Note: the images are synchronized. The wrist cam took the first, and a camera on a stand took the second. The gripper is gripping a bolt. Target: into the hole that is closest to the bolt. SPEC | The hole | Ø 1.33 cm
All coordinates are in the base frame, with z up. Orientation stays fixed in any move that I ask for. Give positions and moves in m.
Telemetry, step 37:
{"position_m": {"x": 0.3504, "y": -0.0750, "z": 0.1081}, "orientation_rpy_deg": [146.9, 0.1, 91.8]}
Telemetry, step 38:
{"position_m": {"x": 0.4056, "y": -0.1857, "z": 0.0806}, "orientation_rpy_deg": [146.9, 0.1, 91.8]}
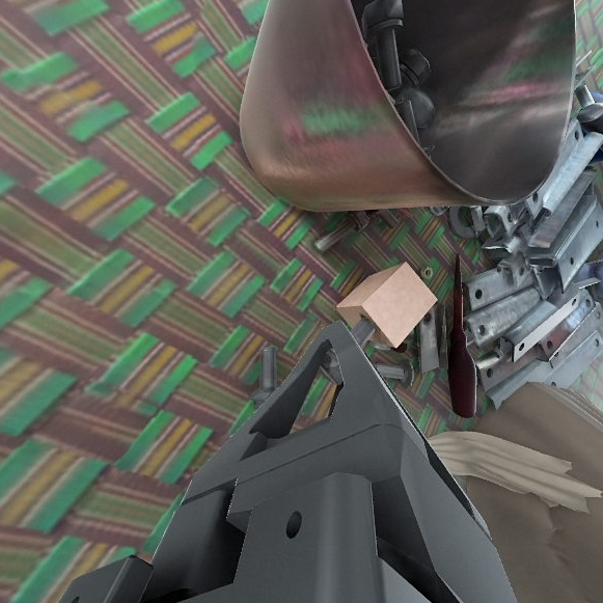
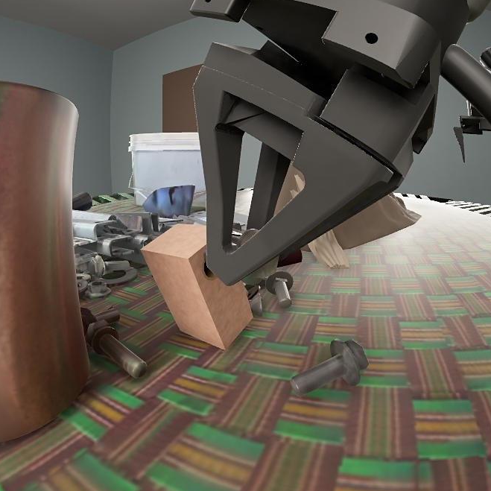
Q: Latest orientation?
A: [146.9, 0.1, 91.8]
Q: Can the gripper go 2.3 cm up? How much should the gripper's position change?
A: {"x": 0.0000, "y": 0.0000, "z": 0.0230}
